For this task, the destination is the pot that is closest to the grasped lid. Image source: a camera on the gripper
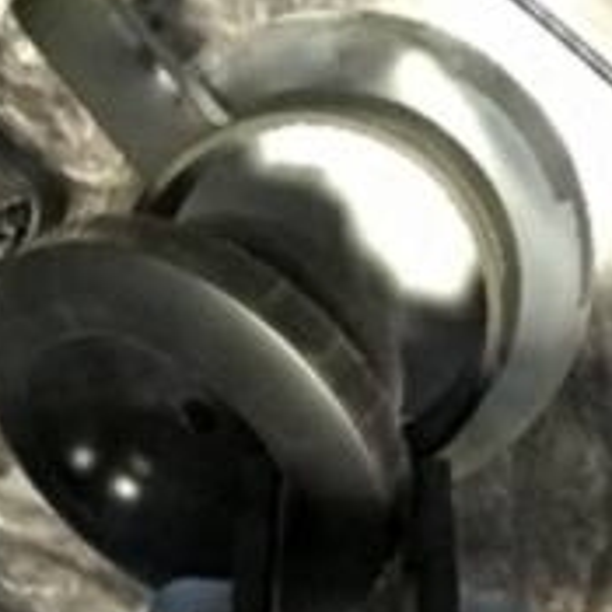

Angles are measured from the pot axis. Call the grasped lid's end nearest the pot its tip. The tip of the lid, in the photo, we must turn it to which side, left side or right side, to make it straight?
left
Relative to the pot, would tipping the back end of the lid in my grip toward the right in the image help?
Yes
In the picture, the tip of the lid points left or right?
right
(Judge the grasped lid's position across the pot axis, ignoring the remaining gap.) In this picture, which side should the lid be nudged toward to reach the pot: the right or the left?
It should be nudged toward the right.
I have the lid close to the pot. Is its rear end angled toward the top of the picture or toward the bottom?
Bottom
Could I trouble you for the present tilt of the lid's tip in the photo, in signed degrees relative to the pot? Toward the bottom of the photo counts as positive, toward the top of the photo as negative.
-21°
